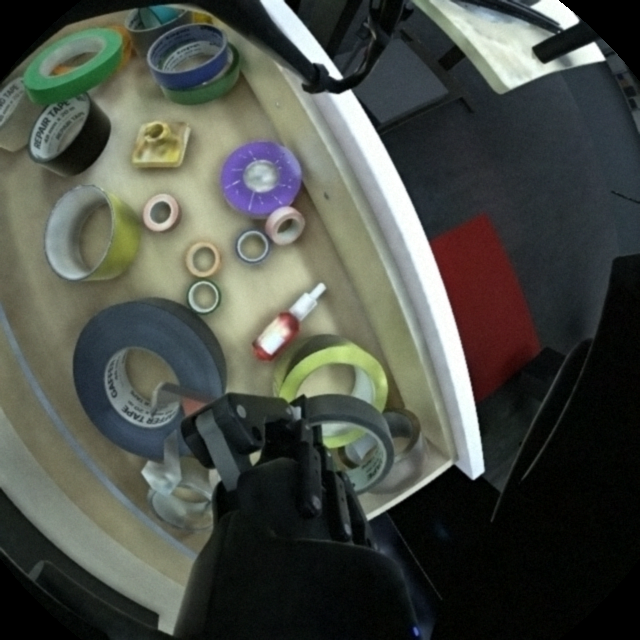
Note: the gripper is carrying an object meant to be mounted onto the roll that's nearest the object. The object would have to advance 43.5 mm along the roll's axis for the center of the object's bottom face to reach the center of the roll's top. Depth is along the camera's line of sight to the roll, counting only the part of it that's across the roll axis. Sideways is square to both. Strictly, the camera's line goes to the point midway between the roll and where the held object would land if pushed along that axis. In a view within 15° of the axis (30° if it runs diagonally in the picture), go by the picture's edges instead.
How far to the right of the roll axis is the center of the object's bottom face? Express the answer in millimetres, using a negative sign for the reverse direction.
-20.1
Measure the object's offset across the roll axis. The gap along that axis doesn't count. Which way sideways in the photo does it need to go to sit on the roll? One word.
right
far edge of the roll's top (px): [356, 440]
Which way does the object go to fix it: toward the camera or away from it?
Toward the camera, 5.8 mm.
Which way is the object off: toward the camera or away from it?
Away from the camera, 5.8 mm.
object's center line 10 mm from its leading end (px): [332, 450]
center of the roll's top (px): [335, 401]
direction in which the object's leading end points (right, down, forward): [0.04, -0.26, 0.96]
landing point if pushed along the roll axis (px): [319, 416]
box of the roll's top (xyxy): [277, 346, 388, 448]
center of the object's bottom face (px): [332, 442]
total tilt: 16.3°
